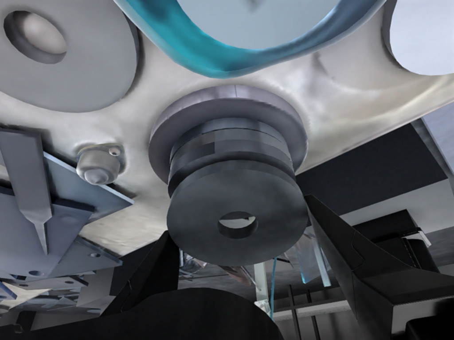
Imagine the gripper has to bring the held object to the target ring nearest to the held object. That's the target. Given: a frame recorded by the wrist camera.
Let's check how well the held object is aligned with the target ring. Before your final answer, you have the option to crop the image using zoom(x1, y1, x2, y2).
zoom(90, 90, 340, 340)
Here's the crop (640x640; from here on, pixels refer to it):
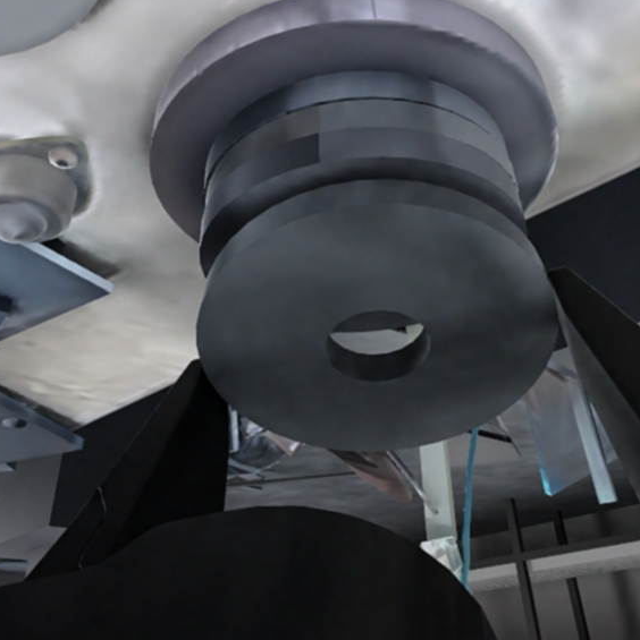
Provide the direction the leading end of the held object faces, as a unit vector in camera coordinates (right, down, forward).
[-0.03, -0.60, 0.80]
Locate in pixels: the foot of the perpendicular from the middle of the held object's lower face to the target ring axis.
[369, 321]
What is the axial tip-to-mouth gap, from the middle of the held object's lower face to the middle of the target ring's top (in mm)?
15.1 mm
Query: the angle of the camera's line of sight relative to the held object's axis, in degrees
47 degrees
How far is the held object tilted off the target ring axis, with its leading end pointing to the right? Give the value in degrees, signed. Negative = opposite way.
1
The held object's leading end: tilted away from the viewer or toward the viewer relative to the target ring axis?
Away
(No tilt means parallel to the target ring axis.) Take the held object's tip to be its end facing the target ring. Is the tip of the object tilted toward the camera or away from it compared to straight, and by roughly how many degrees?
Away from the camera, 17°
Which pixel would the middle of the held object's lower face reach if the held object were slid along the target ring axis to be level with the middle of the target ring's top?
[370, 260]
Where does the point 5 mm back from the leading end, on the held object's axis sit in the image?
[376, 338]
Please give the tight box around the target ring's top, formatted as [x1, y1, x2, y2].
[200, 156, 528, 332]
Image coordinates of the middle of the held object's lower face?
[375, 320]
